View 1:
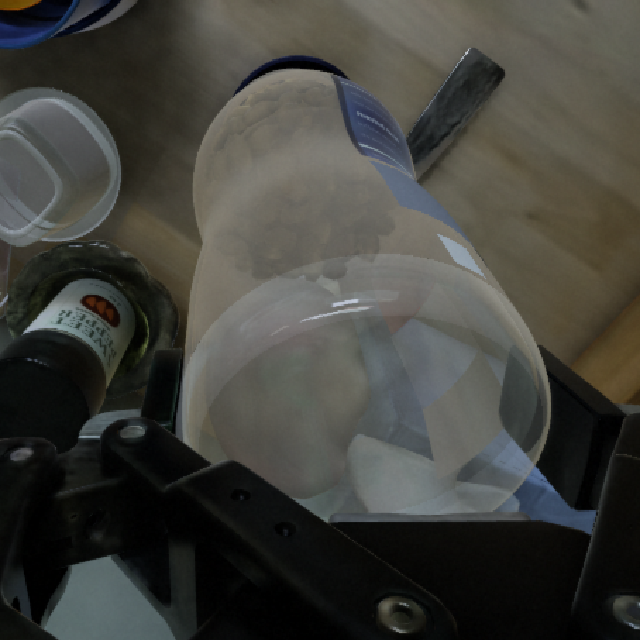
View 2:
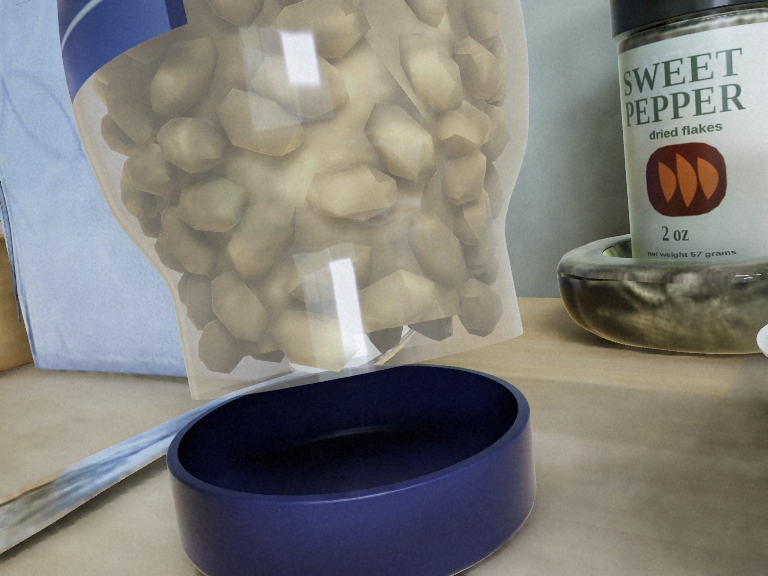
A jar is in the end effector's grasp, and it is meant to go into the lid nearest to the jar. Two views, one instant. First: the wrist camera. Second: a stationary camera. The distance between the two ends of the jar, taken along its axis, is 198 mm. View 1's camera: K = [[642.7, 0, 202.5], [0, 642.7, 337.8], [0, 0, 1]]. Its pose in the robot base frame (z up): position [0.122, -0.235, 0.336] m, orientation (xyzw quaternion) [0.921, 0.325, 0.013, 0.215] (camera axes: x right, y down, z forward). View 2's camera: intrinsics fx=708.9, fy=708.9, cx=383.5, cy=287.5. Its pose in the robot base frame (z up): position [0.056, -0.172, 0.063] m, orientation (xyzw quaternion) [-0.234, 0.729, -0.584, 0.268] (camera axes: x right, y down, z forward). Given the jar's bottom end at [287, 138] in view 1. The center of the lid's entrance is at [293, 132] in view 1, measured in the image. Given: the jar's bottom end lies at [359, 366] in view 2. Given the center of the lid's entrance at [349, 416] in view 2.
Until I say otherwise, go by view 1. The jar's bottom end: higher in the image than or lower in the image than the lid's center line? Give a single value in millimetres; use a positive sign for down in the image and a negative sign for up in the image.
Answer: 2
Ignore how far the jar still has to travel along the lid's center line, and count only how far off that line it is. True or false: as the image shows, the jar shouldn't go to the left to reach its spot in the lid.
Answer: True
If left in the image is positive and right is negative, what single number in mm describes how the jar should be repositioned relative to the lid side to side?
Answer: -3 mm
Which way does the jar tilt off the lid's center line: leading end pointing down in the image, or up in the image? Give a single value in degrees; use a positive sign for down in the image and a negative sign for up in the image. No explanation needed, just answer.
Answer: -13
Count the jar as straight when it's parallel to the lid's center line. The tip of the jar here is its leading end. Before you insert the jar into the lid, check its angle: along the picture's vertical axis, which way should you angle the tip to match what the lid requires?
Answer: Down
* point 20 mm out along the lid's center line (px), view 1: [294, 137]
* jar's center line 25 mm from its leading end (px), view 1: [292, 159]
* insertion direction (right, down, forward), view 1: [0.12, -0.40, 0.91]
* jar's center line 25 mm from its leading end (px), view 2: [334, 235]
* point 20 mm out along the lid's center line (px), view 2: [335, 311]
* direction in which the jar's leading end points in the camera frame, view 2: [0.19, 0.98, -0.07]
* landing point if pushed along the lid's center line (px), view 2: [365, 411]
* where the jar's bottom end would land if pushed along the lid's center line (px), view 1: [287, 135]
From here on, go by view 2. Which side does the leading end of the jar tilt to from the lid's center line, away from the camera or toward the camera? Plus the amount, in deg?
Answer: 14 degrees toward
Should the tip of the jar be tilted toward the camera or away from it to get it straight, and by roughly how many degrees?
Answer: Away from the camera, 14°
